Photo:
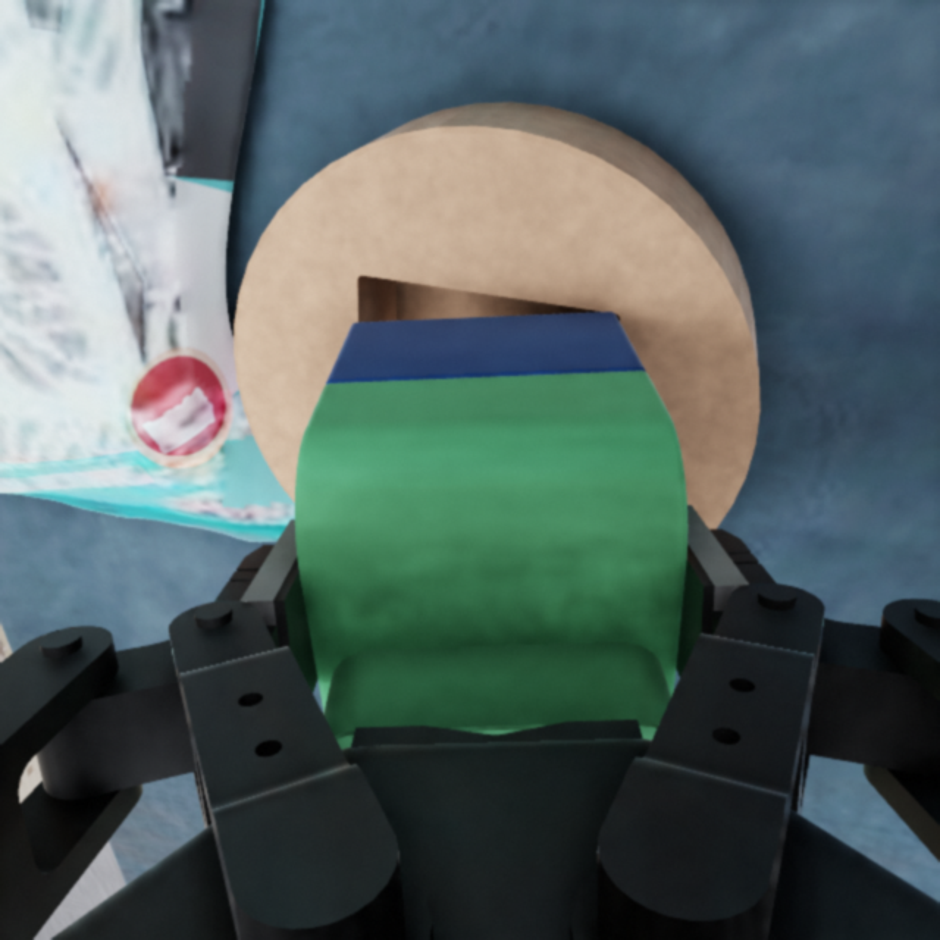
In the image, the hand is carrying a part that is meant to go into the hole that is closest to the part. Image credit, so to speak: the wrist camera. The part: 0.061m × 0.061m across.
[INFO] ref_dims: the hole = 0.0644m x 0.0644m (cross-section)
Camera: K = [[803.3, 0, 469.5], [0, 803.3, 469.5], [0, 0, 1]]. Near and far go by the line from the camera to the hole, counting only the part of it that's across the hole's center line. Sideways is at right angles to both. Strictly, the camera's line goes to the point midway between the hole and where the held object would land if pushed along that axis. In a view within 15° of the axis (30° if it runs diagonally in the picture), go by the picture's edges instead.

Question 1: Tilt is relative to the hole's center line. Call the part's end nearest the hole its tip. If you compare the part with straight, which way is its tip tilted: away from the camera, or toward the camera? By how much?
Away from the camera, 10.6 degrees

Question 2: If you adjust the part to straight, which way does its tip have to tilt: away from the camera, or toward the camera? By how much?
Toward the camera, 10.6 degrees

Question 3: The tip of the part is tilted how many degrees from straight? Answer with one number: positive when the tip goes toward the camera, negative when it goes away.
-10.6°

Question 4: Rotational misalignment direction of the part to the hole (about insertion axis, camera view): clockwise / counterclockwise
counterclockwise

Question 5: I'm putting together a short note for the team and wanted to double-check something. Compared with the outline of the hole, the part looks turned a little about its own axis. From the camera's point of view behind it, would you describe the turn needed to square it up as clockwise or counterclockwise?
Clockwise

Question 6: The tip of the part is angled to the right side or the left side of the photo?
It is angled to the left side.

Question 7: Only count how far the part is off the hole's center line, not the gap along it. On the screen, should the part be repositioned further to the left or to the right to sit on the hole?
It should be repositioned further to the left.

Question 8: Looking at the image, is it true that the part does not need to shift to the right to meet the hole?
Yes
